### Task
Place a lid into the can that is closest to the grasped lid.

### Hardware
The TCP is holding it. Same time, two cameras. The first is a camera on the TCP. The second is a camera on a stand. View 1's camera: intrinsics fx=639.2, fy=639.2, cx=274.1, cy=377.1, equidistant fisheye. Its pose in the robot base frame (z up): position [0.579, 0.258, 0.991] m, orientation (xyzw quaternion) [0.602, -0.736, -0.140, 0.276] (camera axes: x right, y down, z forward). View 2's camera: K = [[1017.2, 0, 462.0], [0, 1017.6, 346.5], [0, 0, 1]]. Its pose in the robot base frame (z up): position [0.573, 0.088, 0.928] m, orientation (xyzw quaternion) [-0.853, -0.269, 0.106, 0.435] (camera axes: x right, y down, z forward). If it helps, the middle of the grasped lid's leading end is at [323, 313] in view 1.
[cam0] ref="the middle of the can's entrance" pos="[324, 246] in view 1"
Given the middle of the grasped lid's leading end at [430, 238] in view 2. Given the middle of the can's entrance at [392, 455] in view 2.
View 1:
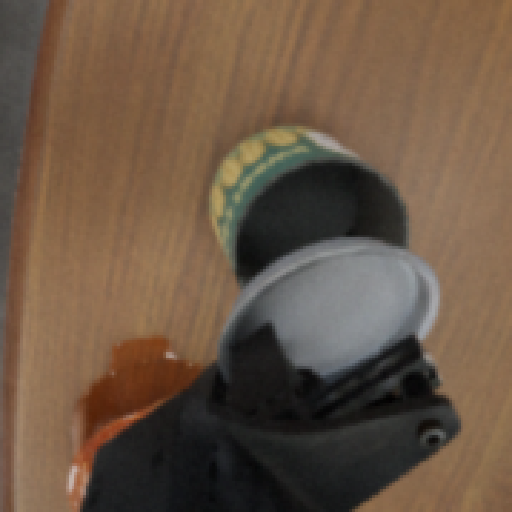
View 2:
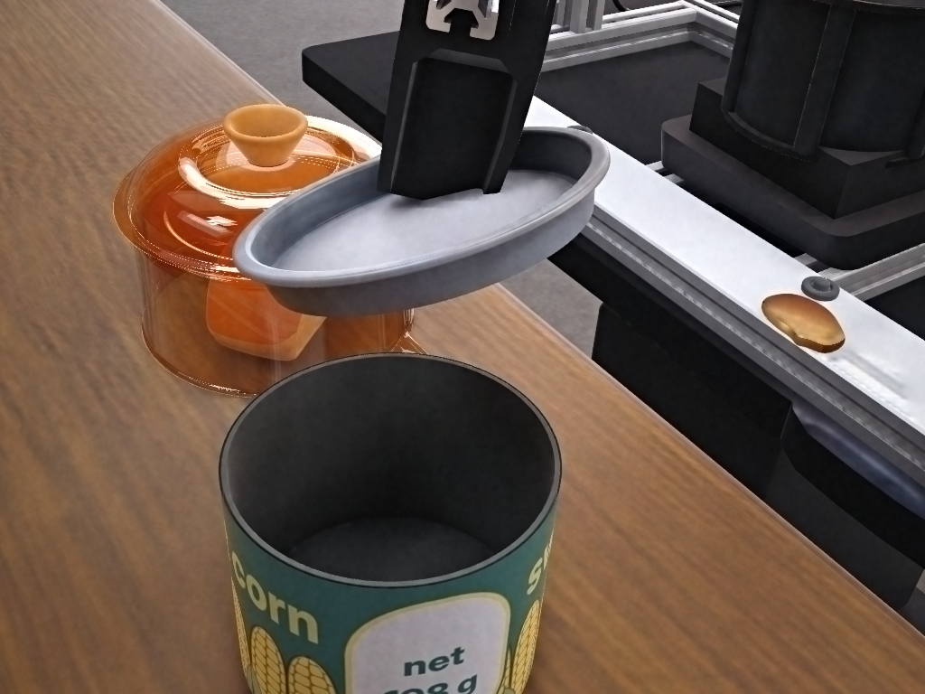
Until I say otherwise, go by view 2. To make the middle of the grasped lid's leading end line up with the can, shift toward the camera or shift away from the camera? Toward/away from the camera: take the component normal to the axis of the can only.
toward
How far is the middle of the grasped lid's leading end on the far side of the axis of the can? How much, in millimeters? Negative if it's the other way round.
12.3
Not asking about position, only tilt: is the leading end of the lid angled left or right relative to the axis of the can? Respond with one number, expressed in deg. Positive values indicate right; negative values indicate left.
17
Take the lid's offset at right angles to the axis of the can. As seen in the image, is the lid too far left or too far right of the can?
Too far right
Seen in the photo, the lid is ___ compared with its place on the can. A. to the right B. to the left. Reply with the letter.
A
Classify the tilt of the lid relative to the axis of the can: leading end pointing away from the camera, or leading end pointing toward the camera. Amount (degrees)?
11° toward
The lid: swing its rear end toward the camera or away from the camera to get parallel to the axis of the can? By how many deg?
11° toward
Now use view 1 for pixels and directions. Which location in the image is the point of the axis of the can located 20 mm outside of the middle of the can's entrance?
[343, 269]
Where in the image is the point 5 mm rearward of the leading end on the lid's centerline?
[329, 326]
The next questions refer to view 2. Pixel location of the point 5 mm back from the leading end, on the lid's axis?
[423, 212]
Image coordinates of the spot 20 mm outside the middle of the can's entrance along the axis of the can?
[394, 373]
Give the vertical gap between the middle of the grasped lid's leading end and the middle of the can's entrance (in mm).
40.8
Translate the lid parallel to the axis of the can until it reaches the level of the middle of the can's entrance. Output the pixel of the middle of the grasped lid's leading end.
[423, 414]
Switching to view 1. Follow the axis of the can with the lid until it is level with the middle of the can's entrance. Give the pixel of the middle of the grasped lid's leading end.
[288, 260]
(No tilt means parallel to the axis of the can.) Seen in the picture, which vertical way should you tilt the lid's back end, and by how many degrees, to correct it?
Up, 20°
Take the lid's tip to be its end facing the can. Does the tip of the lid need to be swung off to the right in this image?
Yes.
